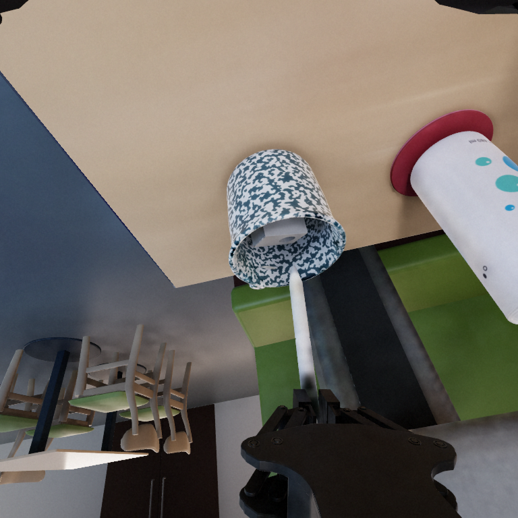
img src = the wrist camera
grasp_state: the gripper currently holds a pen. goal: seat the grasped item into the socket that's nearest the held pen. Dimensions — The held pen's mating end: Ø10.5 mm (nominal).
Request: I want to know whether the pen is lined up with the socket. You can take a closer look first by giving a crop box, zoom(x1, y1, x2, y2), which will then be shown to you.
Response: zoom(240, 190, 360, 310)
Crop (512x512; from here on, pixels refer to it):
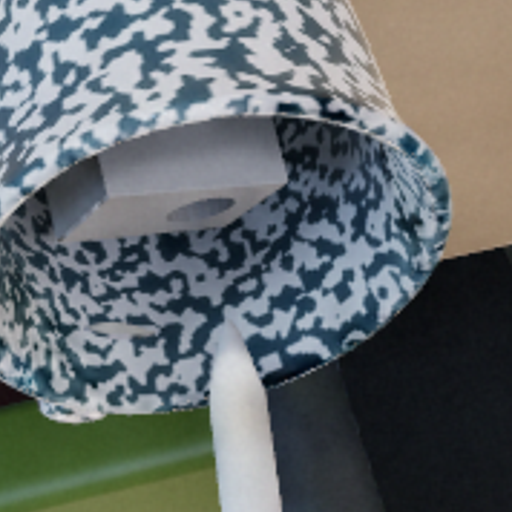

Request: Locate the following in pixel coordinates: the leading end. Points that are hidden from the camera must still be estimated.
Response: (227, 320)

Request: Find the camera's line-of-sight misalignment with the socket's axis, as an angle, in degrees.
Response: 75

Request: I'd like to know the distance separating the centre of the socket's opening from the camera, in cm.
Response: 24.5 cm

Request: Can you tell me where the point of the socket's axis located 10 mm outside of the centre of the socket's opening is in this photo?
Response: (212, 256)

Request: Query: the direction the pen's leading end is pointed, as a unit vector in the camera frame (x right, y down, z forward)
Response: [-0.05, -0.88, 0.47]

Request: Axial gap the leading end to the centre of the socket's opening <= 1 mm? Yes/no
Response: No

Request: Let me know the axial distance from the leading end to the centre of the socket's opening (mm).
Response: 24.3

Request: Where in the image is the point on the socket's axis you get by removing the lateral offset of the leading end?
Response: (229, 325)

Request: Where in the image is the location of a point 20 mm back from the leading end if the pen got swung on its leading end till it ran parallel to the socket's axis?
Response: (252, 421)

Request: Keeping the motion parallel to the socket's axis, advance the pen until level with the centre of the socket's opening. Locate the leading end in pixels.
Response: (198, 202)

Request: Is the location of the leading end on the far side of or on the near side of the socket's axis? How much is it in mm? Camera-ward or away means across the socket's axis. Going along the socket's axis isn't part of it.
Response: Hard to tell from this view: somewhere between 9.0 mm to the near side and 1.0 mm to the far side. I'd look again from closer, or from another side.

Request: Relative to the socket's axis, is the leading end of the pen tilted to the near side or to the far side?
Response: Far side

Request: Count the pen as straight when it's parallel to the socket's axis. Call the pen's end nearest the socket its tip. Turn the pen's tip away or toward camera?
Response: toward
